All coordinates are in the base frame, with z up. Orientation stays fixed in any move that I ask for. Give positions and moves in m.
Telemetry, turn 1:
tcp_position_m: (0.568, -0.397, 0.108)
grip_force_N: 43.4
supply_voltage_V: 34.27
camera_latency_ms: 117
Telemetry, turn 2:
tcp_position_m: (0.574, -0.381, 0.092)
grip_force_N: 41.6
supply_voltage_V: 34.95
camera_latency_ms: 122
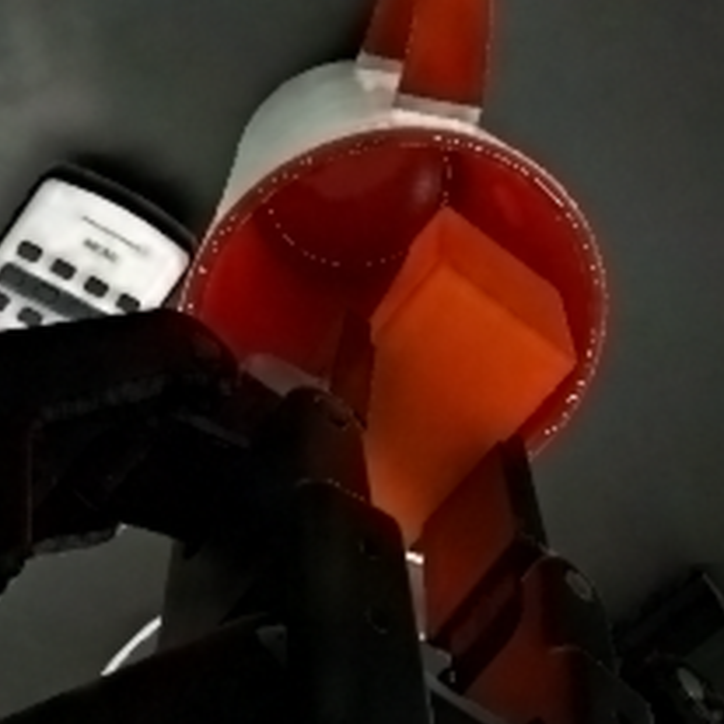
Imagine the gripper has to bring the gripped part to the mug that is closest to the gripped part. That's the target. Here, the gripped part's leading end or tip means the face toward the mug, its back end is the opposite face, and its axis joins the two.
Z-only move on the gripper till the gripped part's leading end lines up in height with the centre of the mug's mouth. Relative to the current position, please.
(0.000, 0.000, -0.010)
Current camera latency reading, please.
122 ms
